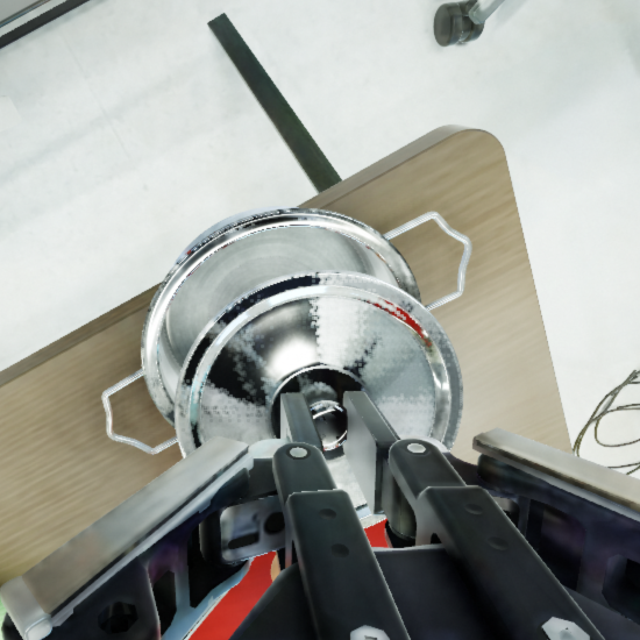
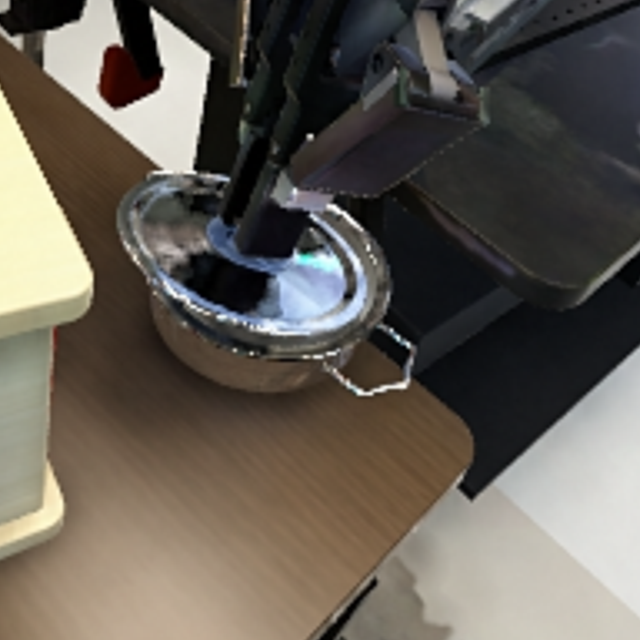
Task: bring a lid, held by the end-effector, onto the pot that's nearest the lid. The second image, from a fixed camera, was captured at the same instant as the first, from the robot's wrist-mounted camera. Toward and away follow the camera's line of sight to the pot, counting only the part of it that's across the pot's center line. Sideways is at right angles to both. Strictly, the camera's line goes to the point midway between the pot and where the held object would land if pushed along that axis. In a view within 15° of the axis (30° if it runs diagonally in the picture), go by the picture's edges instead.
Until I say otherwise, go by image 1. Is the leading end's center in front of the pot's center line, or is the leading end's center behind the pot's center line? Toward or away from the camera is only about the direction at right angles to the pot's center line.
Behind
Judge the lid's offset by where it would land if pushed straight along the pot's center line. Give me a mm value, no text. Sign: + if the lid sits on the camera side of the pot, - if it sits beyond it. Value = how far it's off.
-17.6
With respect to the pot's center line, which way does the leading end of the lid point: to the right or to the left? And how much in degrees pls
1° right
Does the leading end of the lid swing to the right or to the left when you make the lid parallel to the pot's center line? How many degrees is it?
1° left
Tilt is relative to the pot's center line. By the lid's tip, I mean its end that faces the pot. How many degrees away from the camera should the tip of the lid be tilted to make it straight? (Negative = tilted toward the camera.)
-14°
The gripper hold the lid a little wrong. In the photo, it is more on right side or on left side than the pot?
Right side
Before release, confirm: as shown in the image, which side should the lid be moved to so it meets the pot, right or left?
Left
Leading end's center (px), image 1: (318, 411)
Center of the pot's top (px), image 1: (286, 351)
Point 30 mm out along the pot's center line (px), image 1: (310, 402)
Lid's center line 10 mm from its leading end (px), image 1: (324, 424)
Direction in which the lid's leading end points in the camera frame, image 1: [-0.04, -0.27, 0.96]
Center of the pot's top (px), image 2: (271, 259)
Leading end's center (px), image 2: (246, 250)
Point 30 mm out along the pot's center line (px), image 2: (287, 202)
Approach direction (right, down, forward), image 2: [-0.27, 0.75, 0.60]
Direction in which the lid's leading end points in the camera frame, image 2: [-0.41, 0.82, 0.41]
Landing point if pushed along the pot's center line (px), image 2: (240, 278)
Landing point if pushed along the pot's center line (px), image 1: (306, 386)
